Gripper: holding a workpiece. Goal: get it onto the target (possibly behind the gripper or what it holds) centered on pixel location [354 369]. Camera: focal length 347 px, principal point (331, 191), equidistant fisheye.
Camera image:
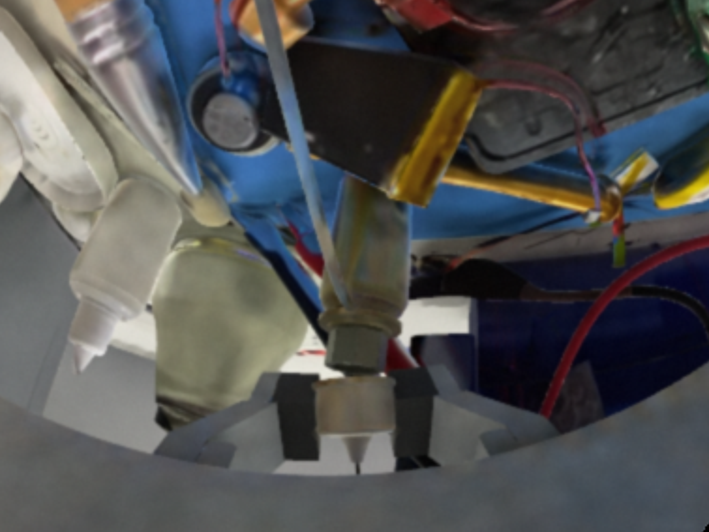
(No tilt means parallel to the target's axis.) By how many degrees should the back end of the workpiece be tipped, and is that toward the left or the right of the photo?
10.1°, toward the left.
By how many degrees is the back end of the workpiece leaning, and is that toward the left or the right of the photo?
10.1°, toward the right.
